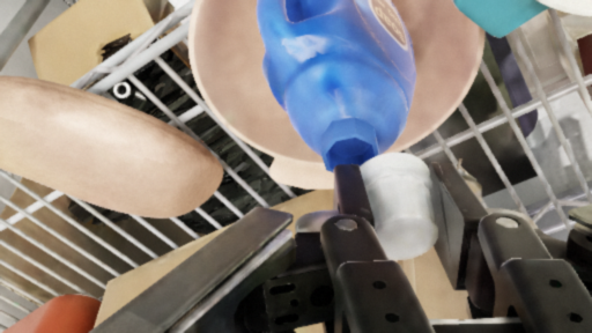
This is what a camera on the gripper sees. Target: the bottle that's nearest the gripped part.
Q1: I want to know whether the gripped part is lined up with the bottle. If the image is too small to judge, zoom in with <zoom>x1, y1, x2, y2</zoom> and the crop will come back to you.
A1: <zoom>240, 50, 480, 290</zoom>
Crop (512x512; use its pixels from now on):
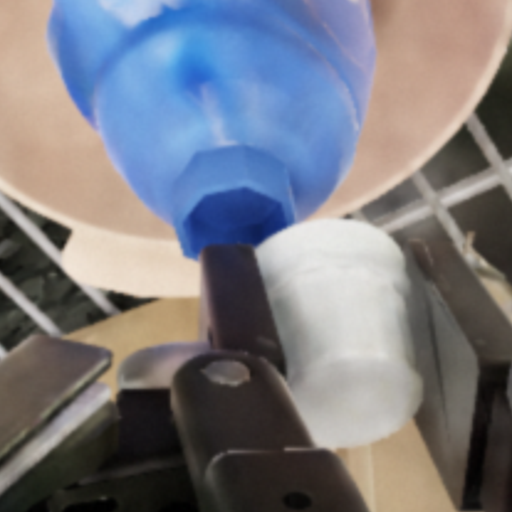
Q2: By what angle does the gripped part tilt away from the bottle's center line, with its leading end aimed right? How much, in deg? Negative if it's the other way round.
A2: -3
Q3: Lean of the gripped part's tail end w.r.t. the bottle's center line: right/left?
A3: right
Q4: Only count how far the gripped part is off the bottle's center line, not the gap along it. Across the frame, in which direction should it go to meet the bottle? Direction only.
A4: left
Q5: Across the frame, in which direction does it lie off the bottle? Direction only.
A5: right
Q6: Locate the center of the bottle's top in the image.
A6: (236,227)
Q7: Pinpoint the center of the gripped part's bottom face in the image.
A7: (319,279)
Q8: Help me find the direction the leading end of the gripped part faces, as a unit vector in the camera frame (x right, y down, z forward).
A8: [-0.05, -0.70, 0.72]
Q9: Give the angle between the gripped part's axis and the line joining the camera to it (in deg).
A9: 47°
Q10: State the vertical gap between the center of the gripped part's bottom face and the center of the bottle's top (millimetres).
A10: 14.0 mm
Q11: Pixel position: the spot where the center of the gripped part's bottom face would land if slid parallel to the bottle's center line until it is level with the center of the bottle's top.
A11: (309,214)
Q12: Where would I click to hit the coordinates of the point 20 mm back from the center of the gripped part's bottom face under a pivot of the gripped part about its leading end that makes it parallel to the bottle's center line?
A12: (335,385)
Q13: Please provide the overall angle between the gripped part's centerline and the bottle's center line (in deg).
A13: 4°
